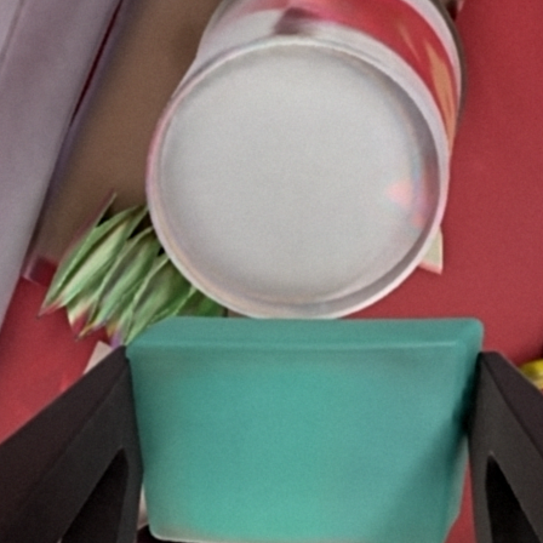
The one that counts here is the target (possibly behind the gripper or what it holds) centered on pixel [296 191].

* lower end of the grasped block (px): [318, 429]
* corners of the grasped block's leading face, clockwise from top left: [154, 312], [484, 314], [457, 518], [178, 515]
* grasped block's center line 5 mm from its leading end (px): [318, 450]
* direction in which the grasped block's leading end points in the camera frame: [0.03, -0.25, 0.97]
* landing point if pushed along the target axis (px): [321, 323]
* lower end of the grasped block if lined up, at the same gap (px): [286, 279]

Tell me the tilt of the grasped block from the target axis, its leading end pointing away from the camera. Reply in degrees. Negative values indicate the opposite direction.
2

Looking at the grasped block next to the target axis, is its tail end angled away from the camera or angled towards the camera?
towards

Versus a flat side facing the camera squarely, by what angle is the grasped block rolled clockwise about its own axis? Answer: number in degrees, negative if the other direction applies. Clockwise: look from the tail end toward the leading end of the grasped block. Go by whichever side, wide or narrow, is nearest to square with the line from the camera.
-1

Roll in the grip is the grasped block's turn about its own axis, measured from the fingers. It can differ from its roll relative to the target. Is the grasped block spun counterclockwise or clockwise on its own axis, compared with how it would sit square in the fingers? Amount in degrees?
counterclockwise, 1 degree

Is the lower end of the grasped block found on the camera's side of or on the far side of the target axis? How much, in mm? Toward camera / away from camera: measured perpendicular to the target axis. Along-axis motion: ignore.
far side, 26 mm

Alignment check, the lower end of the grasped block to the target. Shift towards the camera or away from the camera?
towards
